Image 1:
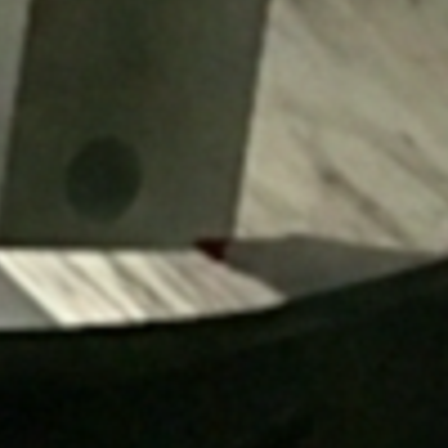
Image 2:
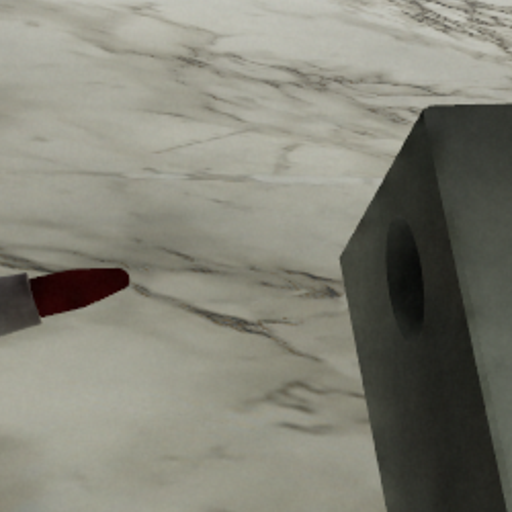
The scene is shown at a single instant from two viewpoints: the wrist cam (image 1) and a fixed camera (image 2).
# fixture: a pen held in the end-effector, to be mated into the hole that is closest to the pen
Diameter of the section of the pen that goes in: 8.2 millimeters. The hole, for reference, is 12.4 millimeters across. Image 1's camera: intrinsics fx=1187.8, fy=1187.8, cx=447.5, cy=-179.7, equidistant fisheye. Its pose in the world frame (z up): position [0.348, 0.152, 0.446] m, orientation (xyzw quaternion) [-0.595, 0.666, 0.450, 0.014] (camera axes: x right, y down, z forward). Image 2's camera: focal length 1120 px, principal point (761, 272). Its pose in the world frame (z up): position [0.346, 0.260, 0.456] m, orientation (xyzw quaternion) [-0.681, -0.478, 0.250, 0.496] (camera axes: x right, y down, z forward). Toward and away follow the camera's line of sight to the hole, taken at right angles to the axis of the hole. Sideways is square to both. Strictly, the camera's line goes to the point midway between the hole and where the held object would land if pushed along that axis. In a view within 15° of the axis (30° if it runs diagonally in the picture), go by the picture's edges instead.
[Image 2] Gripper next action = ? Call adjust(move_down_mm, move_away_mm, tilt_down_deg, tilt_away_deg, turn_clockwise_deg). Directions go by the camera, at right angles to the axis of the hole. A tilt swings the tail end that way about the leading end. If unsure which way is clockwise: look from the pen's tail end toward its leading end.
adjust(2.8, -0.4, -9, -5, 0)
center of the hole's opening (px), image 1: (104, 179)
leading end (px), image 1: (195, 245)
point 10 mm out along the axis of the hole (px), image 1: (144, 198)
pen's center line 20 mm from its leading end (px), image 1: (321, 271)
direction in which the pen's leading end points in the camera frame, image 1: [-0.83, 0.08, 0.56]
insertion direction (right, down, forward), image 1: [-0.73, 0.00, 0.68]
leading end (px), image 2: (129, 276)
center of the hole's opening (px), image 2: (404, 279)
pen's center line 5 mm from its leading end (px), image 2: (62, 292)
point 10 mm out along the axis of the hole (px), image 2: (294, 291)
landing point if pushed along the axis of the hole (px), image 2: (399, 251)
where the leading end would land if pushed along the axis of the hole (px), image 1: (99, 199)
